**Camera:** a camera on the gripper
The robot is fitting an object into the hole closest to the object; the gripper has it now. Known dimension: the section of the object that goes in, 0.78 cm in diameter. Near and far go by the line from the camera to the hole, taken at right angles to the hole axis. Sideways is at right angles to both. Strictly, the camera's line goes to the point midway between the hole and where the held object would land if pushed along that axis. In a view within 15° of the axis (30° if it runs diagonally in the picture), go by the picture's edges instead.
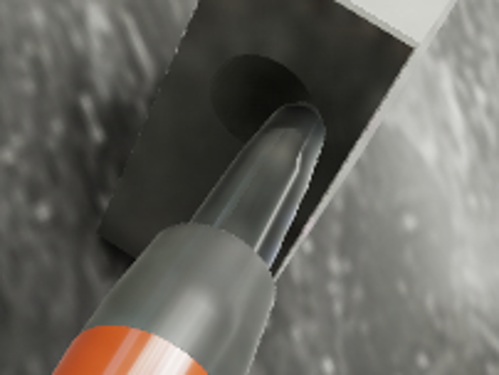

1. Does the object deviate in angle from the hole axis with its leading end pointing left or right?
left
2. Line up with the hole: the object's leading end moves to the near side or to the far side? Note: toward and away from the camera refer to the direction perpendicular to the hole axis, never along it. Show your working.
Leading end at (308, 110), hole at (261, 104)
Gap along the axis ≈ 0.1 mm
Pushed straight in, it lands at (308, 110)
Its miss has a component of 23.1 px to the near side
Scale that way ≈ 8.07 px/mm
Offset = 23.1 / 8.07 = 2.9 mm
Final answer: far side
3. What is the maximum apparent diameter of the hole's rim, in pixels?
115
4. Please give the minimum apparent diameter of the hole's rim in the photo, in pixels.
86
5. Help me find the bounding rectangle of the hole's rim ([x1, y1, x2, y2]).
[209, 54, 315, 152]
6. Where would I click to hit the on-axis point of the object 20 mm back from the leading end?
(226, 250)
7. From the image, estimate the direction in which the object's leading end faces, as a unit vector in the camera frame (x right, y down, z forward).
[0.44, -0.66, 0.61]
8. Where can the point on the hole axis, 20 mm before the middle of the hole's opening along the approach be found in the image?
(164, 228)
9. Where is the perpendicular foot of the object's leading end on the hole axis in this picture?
(261, 104)
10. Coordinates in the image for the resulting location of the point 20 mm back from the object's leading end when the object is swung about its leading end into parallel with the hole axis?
(214, 238)
